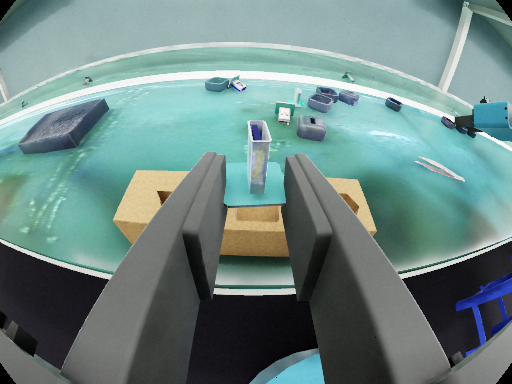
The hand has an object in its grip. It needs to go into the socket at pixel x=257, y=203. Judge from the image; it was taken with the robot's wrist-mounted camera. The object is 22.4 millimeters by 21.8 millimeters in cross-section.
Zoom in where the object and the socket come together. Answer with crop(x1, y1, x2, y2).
crop(100, 90, 370, 360)
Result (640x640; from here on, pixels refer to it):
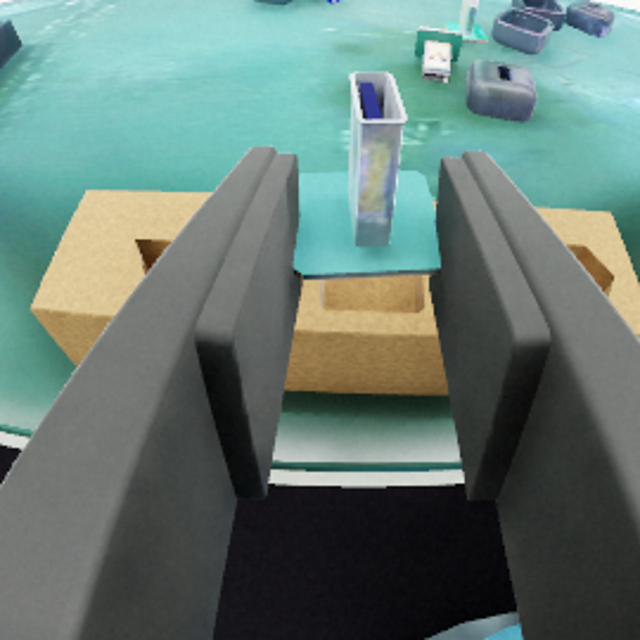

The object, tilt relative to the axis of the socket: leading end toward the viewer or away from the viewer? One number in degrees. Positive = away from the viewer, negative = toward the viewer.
-4

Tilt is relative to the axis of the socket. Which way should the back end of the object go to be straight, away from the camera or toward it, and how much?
Toward the camera, 4 degrees.

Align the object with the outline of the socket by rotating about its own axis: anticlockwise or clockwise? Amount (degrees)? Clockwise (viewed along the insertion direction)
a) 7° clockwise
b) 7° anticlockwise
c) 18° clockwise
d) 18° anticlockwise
a

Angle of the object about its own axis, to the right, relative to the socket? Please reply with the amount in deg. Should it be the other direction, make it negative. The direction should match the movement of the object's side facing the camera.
7

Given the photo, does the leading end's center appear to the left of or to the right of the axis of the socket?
left

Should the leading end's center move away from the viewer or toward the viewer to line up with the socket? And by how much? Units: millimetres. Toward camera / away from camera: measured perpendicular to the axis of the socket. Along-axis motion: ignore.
away, 19.1 mm

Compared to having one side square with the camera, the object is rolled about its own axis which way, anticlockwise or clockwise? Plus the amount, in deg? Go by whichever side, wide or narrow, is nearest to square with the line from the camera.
anticlockwise, 8°

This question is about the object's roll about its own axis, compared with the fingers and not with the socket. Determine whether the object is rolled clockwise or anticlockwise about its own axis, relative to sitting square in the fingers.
anticlockwise

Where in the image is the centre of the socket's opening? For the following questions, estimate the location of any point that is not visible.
(372, 268)

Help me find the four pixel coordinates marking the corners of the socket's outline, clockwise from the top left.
(325, 228), (419, 232), (425, 313), (318, 309)

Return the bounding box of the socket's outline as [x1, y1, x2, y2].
[318, 228, 425, 313]

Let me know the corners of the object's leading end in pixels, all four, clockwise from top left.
(294, 185), (421, 181), (449, 279), (294, 287)

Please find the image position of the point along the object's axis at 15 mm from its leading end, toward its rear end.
(370, 146)

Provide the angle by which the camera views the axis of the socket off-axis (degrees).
38°

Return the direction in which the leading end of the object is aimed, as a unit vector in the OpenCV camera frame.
[-0.05, 0.71, 0.70]

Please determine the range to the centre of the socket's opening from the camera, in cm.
11.6 cm

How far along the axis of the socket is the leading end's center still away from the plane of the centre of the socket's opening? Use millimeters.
34.1 mm

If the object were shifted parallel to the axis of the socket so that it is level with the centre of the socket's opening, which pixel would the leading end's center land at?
(357, 339)

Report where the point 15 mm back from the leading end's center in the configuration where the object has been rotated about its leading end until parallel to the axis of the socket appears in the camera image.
(370, 151)
